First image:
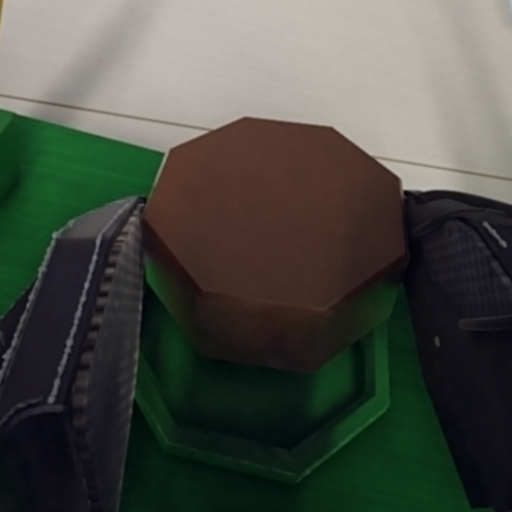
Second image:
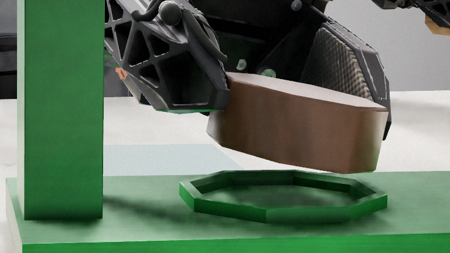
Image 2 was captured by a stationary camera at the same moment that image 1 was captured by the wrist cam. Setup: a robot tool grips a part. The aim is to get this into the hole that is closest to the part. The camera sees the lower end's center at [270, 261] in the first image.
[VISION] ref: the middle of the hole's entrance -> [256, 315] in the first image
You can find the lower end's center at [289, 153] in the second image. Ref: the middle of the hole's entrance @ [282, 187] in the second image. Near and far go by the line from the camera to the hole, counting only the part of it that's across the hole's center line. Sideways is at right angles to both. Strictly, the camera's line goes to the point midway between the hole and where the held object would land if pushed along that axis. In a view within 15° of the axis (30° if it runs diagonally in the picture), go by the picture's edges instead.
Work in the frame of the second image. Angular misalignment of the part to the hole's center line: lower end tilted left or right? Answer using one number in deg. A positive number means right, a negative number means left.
-10
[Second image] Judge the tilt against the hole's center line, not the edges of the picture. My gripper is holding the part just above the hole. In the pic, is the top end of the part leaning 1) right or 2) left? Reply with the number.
1
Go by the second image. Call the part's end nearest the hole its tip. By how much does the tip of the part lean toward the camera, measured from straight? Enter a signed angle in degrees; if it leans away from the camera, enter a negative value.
2°
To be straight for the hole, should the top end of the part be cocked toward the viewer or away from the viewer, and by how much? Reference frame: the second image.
Toward the viewer, 2°
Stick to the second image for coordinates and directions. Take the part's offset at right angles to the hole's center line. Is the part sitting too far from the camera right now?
No
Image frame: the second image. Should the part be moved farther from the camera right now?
Yes
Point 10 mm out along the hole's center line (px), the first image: [268, 287]
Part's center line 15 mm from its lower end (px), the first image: [276, 207]
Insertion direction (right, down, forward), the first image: [-0.20, 0.72, 0.66]
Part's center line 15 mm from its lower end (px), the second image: [300, 100]
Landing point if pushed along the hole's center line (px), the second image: [288, 191]
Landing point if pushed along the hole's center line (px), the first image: [258, 291]
